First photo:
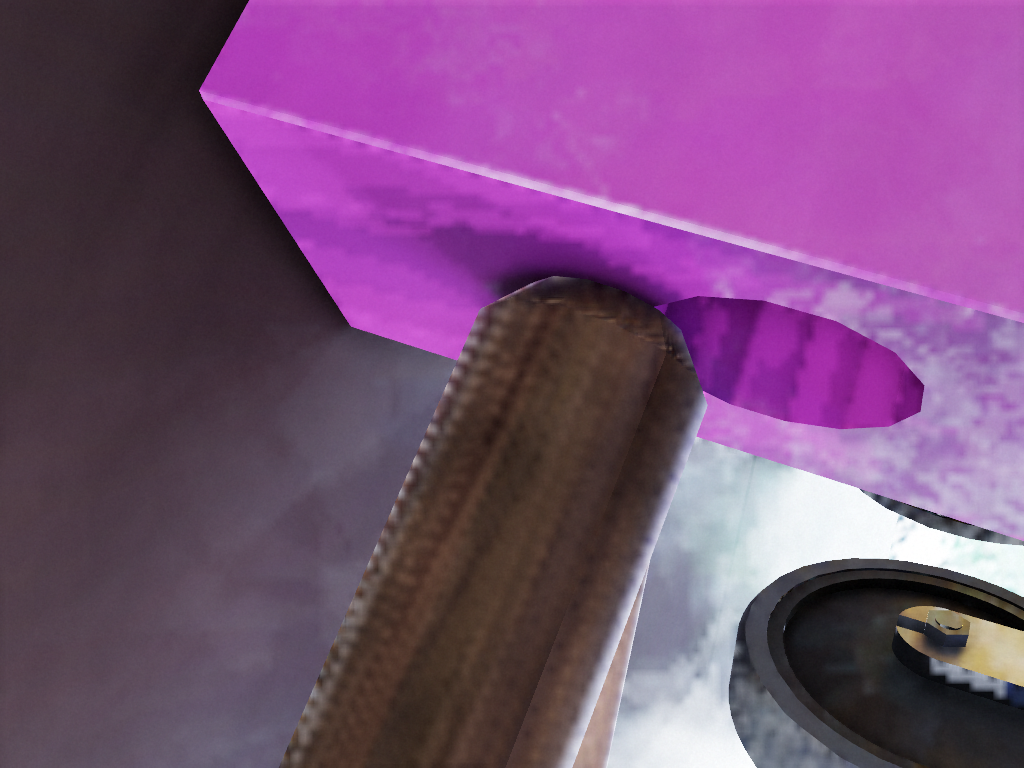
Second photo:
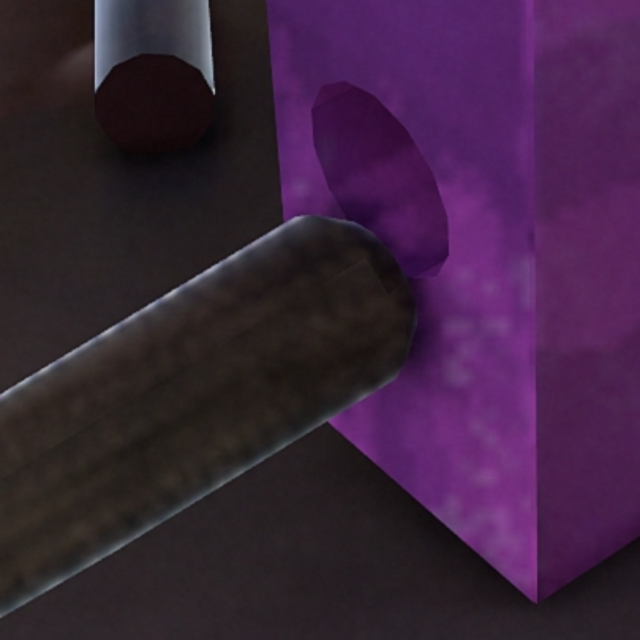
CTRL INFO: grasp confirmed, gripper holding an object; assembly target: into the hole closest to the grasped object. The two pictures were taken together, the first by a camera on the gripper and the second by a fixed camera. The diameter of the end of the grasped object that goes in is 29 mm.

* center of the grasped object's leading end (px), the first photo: (606, 320)
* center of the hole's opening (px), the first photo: (775, 368)
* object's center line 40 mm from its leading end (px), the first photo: (476, 641)
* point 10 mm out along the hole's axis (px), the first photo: (751, 446)
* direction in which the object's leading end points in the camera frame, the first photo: [0.38, -0.88, 0.28]
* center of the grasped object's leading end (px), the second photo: (376, 279)
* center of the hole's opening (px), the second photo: (379, 181)
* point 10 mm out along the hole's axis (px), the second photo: (326, 210)
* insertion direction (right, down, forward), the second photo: [0.75, -0.46, 0.48]
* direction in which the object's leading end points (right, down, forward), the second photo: [0.75, -0.48, 0.46]
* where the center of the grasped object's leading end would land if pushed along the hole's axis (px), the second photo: (380, 277)
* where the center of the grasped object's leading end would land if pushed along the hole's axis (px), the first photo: (608, 315)
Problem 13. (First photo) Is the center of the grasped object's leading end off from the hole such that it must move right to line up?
yes
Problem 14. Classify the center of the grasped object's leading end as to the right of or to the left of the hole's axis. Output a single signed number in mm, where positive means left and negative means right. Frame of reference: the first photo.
20.4
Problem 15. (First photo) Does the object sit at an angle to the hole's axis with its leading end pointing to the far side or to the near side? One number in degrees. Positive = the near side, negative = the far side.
0.2
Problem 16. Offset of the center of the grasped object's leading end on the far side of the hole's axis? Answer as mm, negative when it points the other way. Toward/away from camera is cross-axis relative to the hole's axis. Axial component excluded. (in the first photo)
0.1
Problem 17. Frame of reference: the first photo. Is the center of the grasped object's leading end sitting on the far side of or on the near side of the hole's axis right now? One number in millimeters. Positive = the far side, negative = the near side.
0.1
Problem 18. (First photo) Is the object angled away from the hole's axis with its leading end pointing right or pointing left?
right
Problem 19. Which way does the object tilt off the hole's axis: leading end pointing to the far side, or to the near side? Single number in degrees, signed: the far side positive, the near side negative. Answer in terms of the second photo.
-1.2
